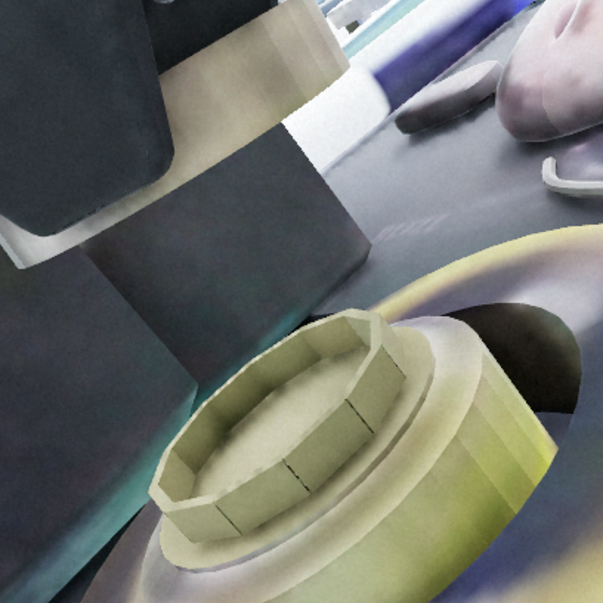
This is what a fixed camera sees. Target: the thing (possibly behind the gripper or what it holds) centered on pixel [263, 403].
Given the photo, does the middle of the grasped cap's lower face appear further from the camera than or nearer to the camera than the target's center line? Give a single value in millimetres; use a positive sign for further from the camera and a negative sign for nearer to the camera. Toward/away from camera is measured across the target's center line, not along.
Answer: -4.2

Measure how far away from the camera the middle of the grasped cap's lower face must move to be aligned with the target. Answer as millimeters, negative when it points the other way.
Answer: 4.2

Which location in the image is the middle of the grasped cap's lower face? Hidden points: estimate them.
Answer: [185, 162]

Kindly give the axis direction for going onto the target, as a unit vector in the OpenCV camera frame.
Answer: [0.58, 0.75, 0.32]

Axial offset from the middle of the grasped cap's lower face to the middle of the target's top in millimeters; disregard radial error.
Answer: 27.6 mm

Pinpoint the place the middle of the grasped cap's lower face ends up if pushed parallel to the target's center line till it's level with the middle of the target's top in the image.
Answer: [338, 357]
